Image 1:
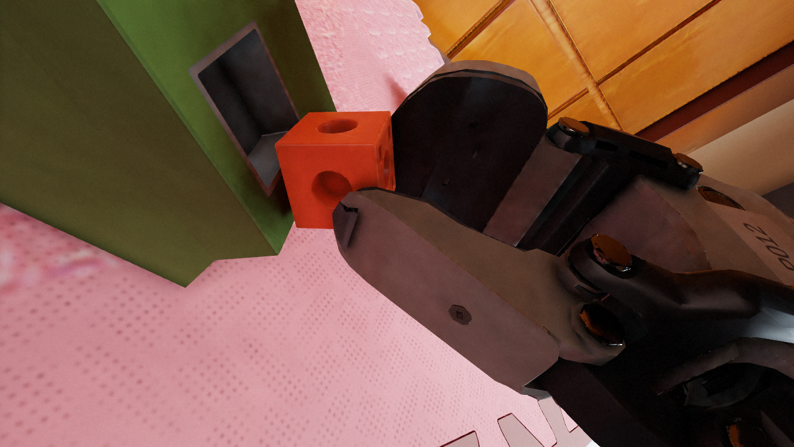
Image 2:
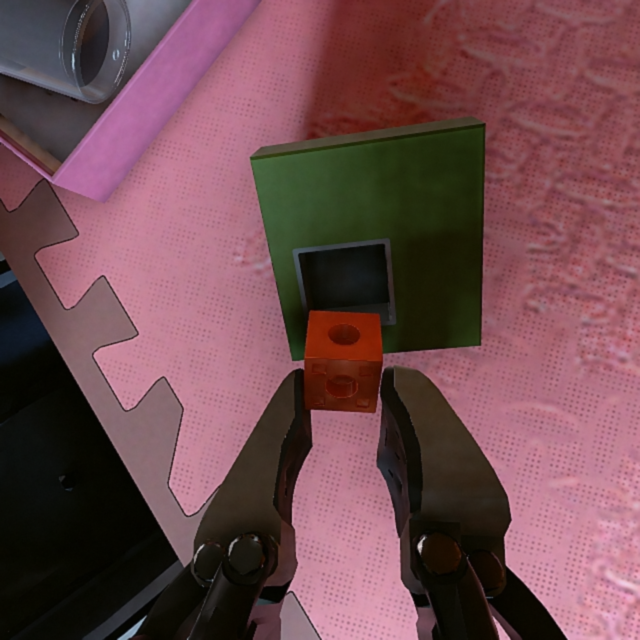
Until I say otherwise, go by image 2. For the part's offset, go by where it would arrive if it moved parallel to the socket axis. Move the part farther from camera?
No
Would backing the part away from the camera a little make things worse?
Yes
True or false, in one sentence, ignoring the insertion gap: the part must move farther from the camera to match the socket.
False, it must not move farther from the camera.
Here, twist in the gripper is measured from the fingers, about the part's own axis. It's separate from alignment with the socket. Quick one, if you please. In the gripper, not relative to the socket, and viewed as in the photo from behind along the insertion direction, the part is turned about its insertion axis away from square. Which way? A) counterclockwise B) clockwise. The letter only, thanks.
B
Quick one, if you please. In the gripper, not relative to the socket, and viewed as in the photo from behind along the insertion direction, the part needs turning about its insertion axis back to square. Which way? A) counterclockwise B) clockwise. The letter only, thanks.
A
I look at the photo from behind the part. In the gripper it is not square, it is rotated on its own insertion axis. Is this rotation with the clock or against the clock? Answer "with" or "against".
with
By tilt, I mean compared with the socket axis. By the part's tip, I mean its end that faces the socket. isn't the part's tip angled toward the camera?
yes
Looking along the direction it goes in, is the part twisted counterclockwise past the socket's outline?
No.
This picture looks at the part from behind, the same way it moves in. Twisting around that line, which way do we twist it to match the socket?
Counterclockwise.
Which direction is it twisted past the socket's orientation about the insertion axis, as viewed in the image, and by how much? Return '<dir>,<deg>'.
clockwise,10
